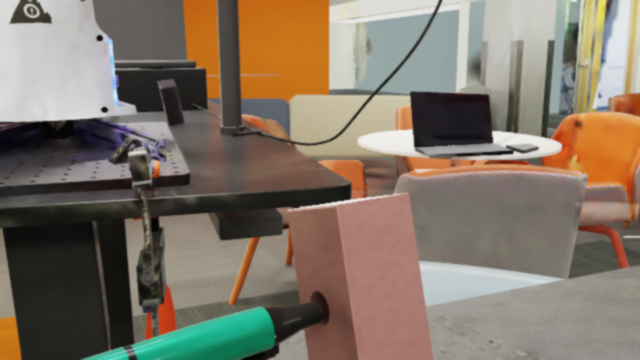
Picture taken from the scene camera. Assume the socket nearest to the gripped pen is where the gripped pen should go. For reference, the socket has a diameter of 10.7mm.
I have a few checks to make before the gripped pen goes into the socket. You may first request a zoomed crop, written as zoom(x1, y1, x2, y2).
zoom(180, 160, 380, 360)
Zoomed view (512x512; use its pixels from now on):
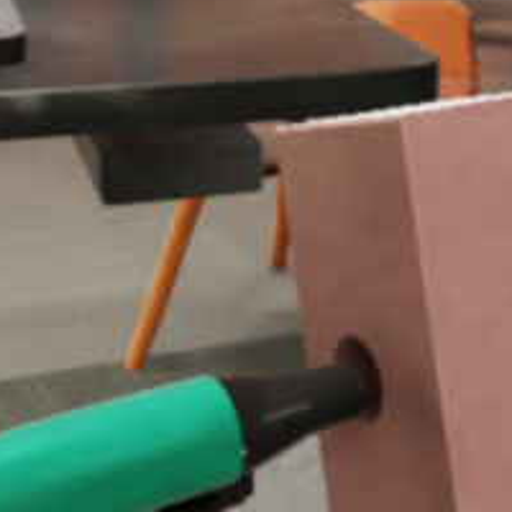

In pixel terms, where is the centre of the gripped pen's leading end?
(354, 387)

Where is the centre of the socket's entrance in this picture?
(357, 380)

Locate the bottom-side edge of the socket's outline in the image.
(369, 425)

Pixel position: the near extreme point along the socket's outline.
(379, 374)

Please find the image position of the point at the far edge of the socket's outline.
(336, 386)

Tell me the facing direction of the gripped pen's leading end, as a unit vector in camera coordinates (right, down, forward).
[0.83, -0.13, 0.54]

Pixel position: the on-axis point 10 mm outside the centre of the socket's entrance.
(285, 400)

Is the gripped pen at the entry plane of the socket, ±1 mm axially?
no

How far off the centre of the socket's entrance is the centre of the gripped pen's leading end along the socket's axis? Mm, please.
5 mm

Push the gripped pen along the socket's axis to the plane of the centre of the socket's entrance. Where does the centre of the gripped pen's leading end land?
(393, 377)

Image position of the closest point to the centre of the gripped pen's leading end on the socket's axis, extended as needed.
(319, 390)

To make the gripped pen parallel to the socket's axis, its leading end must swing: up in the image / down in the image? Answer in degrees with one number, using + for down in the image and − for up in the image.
1

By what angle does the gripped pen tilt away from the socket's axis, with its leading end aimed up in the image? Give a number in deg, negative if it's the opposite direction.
1

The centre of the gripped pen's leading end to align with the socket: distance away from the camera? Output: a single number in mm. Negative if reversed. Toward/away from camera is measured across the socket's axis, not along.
8

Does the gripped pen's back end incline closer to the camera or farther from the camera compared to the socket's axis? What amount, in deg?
0 deg
